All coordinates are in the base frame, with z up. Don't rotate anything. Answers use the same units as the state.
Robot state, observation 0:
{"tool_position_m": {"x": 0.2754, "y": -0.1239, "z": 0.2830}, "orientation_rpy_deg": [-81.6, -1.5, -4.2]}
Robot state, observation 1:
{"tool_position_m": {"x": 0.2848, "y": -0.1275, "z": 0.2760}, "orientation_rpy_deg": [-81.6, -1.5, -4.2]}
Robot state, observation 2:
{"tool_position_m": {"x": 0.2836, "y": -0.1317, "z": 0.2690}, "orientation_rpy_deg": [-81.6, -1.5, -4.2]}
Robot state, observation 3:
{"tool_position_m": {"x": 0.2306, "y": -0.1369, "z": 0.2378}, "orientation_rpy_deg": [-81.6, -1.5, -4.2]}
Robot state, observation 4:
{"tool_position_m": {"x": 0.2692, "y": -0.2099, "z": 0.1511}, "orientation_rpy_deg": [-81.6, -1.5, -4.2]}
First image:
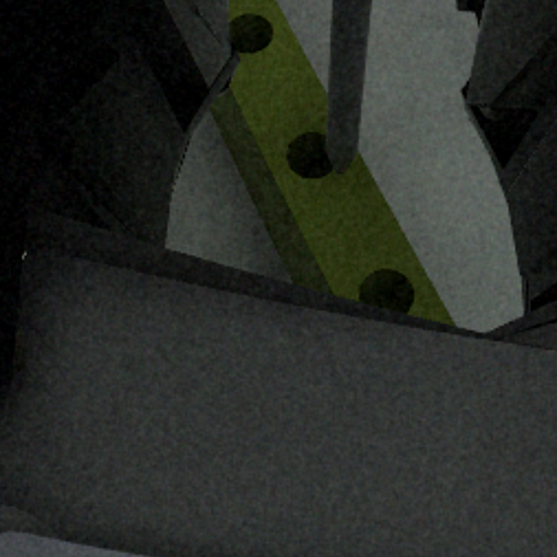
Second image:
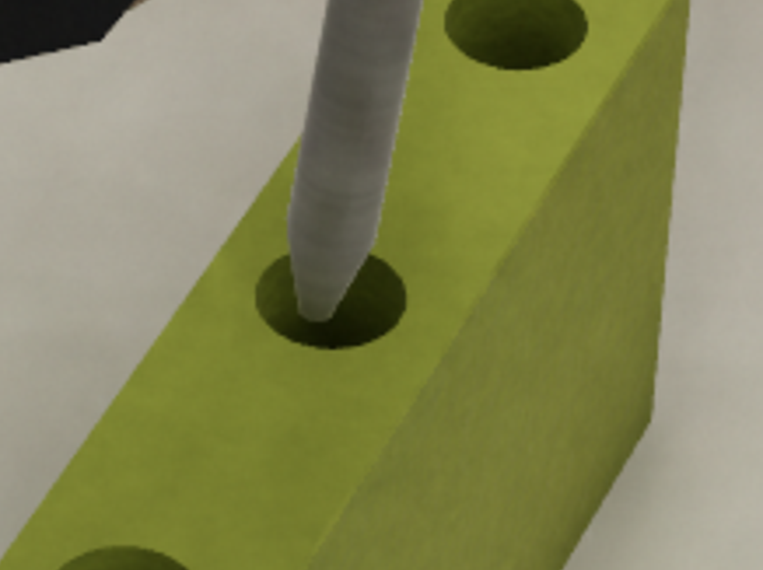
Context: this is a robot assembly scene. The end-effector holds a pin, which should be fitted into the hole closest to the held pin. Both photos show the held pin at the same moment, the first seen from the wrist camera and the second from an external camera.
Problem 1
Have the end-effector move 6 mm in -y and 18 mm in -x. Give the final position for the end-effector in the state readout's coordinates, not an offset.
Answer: {"x": 0.2512, "y": -0.2159, "z": 0.1511}
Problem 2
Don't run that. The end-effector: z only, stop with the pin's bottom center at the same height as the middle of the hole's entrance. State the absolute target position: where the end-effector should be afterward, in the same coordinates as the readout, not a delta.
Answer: {"x": 0.2692, "y": -0.2099, "z": 0.1454}
